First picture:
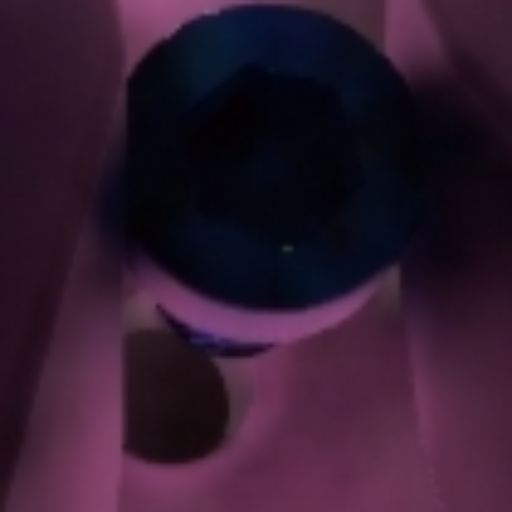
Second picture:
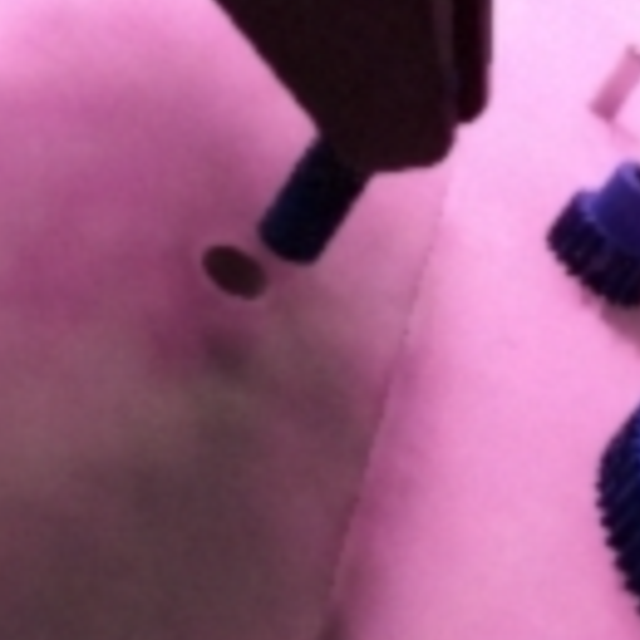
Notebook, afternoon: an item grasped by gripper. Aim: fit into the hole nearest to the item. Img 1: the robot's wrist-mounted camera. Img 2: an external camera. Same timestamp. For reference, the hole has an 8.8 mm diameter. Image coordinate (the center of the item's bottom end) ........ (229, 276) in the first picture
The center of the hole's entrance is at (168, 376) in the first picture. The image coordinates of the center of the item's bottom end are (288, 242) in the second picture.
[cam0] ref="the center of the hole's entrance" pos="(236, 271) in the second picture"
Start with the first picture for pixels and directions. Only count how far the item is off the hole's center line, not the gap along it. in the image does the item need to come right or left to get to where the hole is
left
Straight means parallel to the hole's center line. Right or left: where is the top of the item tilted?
left
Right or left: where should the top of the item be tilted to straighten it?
right
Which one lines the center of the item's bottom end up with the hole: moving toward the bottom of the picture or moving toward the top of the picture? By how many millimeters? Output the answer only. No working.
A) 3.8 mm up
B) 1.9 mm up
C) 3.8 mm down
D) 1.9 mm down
C
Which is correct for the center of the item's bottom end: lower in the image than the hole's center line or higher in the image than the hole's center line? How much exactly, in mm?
3.8 mm higher
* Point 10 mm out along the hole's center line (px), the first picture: (182, 351)
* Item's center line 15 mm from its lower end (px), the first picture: (248, 217)
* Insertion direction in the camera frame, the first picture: [0.01, 0.33, 0.94]
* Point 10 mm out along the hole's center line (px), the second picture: (273, 210)
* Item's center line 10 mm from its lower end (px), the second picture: (330, 177)
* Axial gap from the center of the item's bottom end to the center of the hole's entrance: 9.3 mm
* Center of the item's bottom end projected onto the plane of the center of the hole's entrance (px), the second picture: (252, 299)
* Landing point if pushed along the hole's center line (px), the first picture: (213, 304)
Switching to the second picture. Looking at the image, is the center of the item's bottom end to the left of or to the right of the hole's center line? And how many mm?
3.4 mm right
